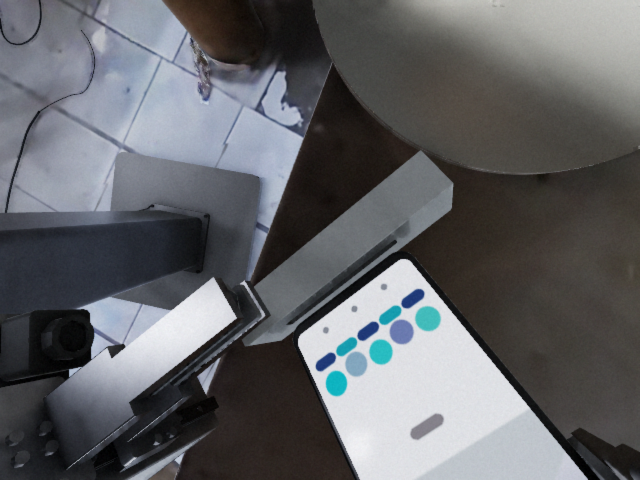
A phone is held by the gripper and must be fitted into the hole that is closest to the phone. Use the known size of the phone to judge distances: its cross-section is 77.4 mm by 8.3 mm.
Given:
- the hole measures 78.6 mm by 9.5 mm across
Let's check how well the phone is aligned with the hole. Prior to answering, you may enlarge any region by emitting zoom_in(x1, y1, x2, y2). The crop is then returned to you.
zoom_in(170, 140, 510, 480)
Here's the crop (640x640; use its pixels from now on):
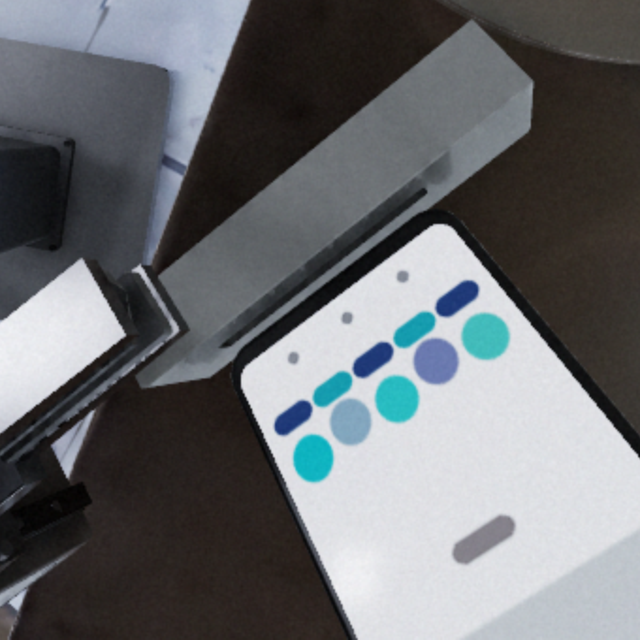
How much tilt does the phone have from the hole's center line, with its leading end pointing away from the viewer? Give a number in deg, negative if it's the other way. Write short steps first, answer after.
If it were straight, the phone would be seen about 78° from end-on
It's seen about 65° from end-on
Its back end leans 78 - 65 = 13° toward the viewer, so its leading end points away from the viewer
Answer: 13
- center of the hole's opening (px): (321, 271)
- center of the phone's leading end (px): (331, 284)
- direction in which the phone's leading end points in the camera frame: [-0.44, -0.69, 0.57]
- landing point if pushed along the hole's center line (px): (316, 263)
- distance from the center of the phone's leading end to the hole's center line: 10.7 mm
